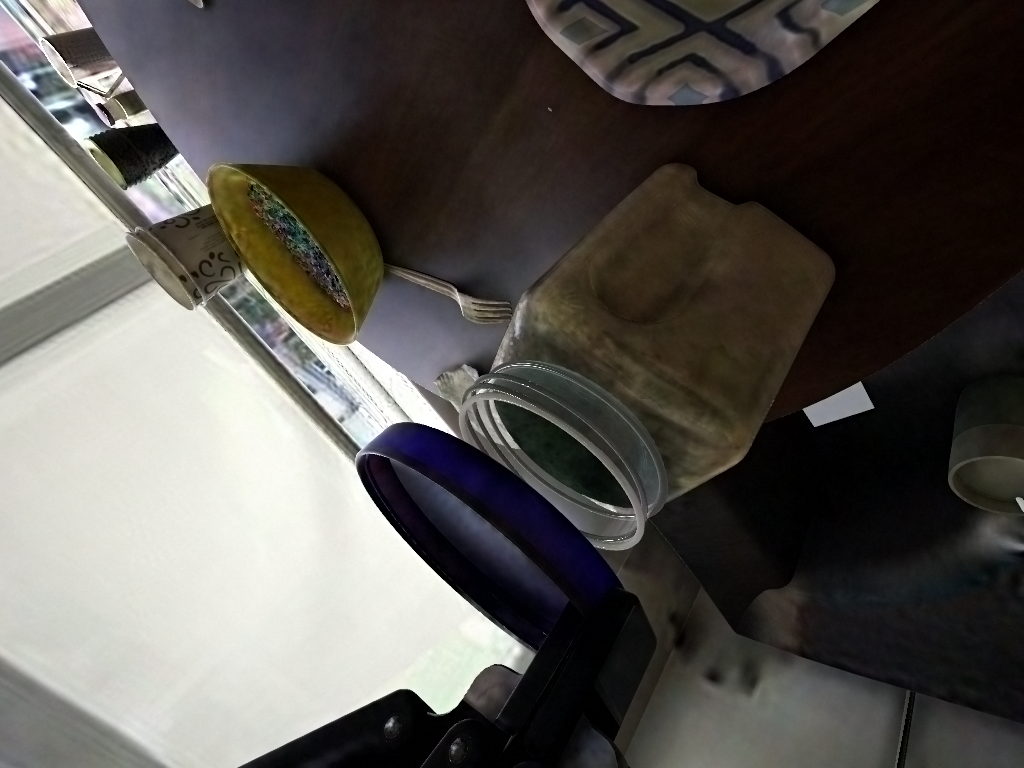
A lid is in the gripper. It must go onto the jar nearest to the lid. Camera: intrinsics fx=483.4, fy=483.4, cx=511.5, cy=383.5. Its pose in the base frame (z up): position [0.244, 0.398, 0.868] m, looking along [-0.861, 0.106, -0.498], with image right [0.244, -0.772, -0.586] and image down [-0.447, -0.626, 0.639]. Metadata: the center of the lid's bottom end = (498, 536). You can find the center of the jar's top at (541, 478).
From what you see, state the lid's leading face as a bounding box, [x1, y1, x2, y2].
[386, 419, 641, 643]

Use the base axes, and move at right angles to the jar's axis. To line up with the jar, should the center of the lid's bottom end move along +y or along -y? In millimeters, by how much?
1.0 mm -y

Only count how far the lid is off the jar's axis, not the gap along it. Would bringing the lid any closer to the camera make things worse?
Yes

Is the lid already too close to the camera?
Yes

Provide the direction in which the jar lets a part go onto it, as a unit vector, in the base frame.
[0.00, 0.00, -1.00]

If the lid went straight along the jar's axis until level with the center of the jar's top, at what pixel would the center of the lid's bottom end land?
(555, 461)

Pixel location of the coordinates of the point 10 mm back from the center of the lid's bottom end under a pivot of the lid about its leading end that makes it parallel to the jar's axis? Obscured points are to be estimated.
(479, 562)

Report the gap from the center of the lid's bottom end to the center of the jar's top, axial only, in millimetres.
33.2

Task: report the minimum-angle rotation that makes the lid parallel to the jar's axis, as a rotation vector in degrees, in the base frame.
[1, 0, 0]

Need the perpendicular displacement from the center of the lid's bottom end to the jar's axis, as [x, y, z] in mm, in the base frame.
[-18.7, -1.0, 0.0]

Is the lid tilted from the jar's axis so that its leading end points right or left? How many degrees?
1° right

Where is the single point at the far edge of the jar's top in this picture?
(519, 507)

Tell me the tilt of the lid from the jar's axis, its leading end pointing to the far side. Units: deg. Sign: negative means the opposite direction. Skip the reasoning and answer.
0
